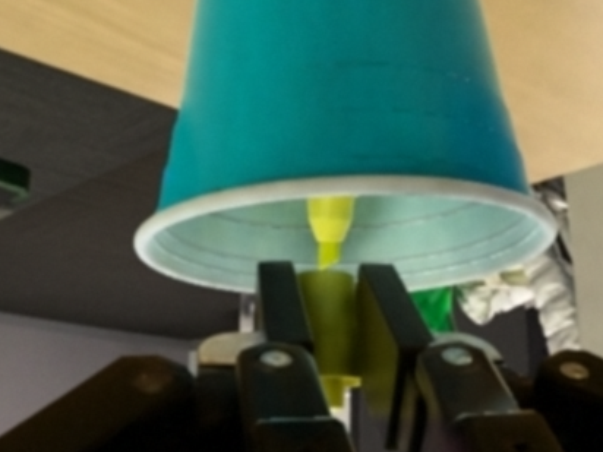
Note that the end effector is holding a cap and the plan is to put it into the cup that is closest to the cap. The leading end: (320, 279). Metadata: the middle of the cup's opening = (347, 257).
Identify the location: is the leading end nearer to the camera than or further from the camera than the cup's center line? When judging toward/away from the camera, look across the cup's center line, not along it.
Nearer
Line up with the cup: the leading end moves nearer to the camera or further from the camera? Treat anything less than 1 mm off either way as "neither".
Further
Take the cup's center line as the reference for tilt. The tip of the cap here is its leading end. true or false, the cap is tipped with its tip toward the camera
false
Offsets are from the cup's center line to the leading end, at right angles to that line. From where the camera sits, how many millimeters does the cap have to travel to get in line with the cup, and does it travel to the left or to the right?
6.0 mm, to the right
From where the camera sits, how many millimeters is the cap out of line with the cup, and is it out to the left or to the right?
6.0 mm, to the left
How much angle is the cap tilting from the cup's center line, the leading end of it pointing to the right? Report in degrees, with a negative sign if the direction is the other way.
-1
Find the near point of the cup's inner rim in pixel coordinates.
(349, 196)
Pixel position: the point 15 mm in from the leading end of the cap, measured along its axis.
(321, 348)
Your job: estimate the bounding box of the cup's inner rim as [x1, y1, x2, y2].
[147, 196, 546, 294]
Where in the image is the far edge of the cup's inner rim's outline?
(345, 294)
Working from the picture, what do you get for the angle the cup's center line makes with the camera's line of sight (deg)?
77
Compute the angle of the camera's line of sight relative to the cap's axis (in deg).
75
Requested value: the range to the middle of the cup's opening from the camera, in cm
18.9 cm
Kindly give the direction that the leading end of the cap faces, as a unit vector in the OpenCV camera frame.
[0.02, -0.90, 0.43]
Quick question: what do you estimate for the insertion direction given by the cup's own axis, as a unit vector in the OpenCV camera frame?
[0.02, -0.93, 0.38]
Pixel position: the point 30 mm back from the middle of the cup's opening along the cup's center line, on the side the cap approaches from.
(349, 388)
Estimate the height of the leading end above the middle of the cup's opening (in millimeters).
7.4
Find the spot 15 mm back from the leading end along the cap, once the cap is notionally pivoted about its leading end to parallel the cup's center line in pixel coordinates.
(320, 349)
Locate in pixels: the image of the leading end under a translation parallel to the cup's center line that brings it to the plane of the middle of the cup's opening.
(319, 245)
